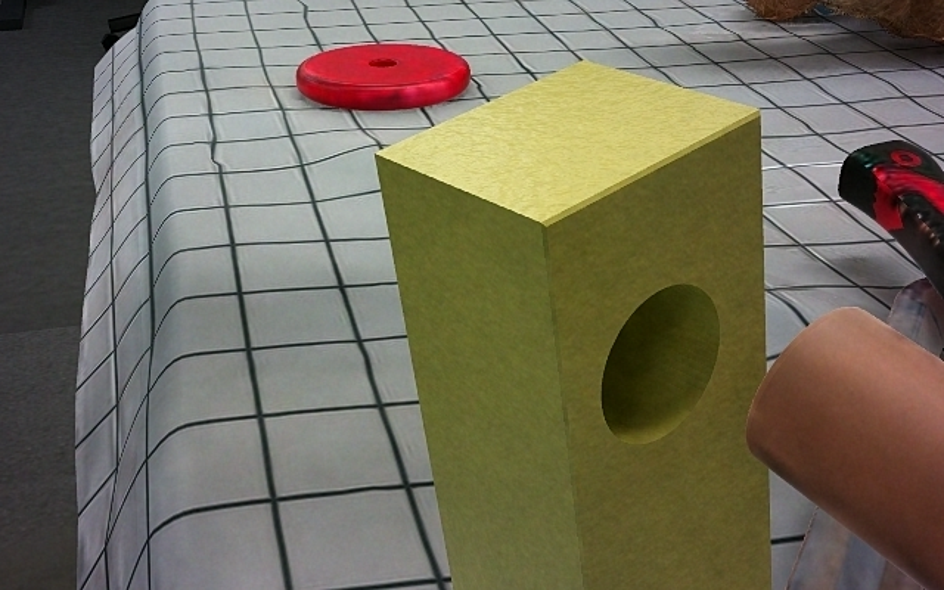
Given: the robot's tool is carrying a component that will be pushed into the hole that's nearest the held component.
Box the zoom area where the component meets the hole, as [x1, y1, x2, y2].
[444, 90, 944, 590]
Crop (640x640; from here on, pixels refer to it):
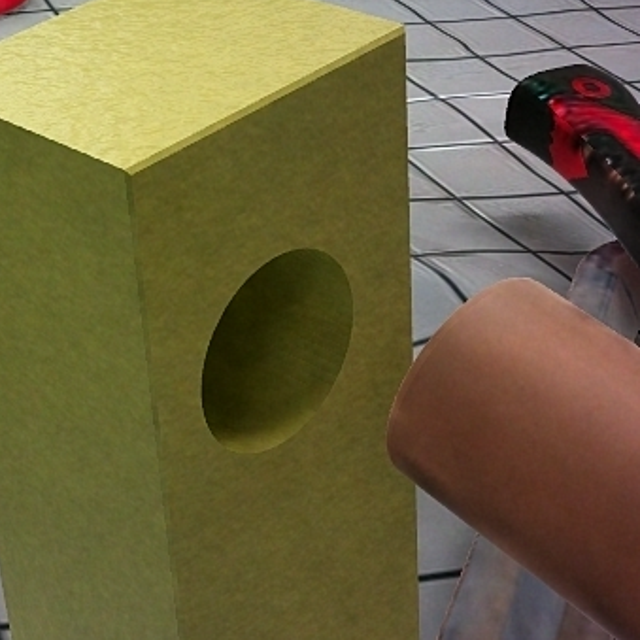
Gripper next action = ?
Tilt the component's rear end 10° up in the image and 7° toward the camera, pivoting on its leading end. Shift the component 7 mm down in the image and 5 mm away from the camera. Then push it straight in.
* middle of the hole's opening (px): (279, 352)
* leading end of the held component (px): (461, 372)
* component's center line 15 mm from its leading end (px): (563, 444)
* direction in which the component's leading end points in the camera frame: [-0.62, -0.51, 0.59]
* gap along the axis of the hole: 29 mm
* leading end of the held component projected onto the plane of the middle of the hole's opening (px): (281, 291)
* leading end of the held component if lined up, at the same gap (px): (456, 437)
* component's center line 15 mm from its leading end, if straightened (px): (569, 420)
